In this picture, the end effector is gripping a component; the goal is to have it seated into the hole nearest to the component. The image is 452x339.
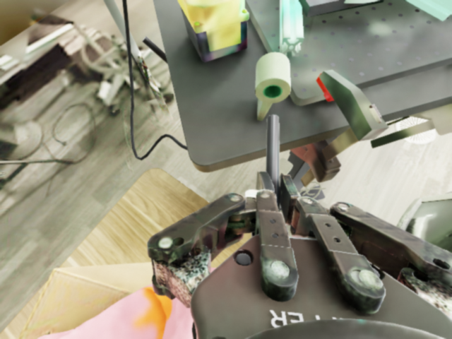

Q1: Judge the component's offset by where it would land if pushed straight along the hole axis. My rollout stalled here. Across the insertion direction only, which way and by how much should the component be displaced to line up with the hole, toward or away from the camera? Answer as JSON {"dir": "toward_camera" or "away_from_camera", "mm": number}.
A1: {"dir": "away_from_camera", "mm": 3.3}
